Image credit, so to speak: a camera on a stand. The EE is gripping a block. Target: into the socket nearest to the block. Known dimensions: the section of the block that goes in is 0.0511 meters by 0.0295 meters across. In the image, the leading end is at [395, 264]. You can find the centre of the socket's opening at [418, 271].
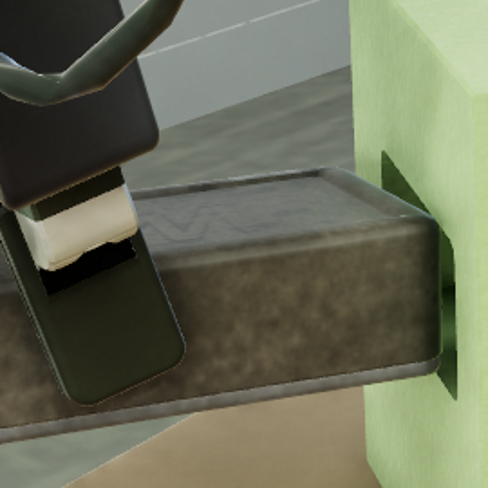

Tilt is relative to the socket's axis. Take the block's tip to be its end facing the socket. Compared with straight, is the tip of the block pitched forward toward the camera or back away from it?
The tip is pitched back away from the camera.

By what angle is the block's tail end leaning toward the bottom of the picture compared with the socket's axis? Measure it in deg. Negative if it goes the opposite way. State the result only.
1

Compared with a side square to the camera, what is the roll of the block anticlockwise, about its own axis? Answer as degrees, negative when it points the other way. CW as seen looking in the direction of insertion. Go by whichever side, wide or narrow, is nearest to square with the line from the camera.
-17

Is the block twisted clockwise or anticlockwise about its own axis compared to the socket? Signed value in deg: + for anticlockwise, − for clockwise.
7

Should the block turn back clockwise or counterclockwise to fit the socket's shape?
clockwise
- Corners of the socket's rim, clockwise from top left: [380, 144], [454, 245], [458, 407], [385, 295]
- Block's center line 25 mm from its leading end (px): [269, 282]
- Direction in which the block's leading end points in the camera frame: [0.91, -0.13, 0.39]
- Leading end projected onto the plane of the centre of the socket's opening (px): [416, 261]
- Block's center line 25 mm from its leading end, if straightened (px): [264, 281]
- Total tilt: 9°
